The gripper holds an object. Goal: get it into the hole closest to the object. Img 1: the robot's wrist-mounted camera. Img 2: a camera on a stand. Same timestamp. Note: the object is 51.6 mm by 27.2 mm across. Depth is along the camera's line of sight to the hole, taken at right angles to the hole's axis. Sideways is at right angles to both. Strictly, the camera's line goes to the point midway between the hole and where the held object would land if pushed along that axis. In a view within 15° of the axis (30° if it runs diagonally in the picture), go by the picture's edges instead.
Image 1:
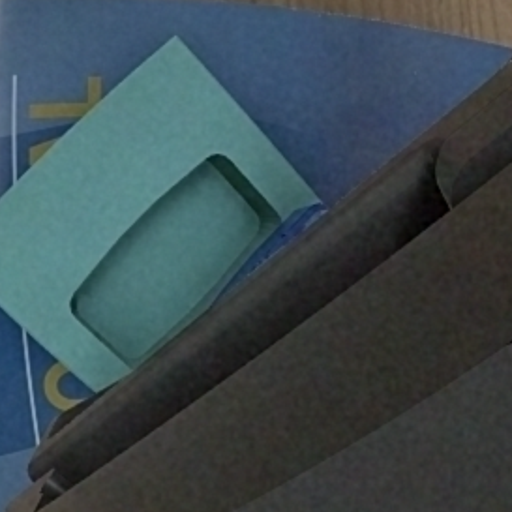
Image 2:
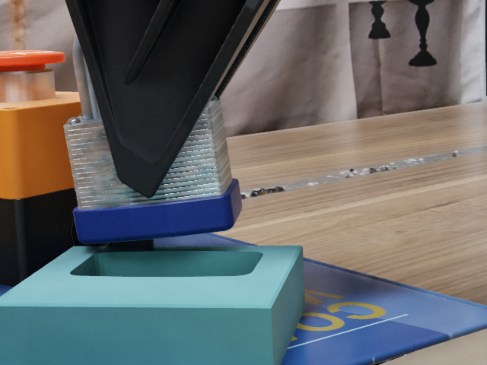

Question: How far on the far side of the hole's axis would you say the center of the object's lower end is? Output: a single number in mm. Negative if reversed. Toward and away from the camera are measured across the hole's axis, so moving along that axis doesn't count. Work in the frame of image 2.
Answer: 25.1
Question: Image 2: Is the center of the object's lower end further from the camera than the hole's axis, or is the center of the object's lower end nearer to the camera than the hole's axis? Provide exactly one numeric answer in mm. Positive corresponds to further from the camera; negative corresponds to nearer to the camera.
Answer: 25.1
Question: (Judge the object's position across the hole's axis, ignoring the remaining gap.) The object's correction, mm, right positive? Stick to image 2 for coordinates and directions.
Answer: 1.1 mm
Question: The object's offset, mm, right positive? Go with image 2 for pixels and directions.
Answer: -1.1 mm
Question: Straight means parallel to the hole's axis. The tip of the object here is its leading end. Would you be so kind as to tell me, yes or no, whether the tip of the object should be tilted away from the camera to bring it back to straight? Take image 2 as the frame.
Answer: No
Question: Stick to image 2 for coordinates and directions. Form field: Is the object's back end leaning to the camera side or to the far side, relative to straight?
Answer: The back end leans 2.8° to the camera side.
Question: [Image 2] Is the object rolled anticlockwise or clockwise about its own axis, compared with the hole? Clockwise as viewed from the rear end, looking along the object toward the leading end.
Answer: anticlockwise
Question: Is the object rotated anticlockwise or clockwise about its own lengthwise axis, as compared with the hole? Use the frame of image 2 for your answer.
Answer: anticlockwise
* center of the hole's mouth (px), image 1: (180, 263)
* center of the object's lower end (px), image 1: (271, 307)
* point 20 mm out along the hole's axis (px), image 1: (202, 271)
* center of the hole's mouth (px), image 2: (168, 263)
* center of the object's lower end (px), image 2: (162, 228)
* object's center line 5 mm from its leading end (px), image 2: (159, 213)
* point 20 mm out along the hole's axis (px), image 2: (164, 198)
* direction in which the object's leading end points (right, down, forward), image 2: [0.14, 0.96, 0.22]
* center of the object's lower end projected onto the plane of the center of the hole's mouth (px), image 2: (163, 244)
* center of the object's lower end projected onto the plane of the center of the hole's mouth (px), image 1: (263, 304)
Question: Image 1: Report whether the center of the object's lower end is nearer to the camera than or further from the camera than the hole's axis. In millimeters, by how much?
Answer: 25.1 mm further
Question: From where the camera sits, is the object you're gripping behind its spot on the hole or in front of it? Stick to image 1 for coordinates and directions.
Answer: Behind
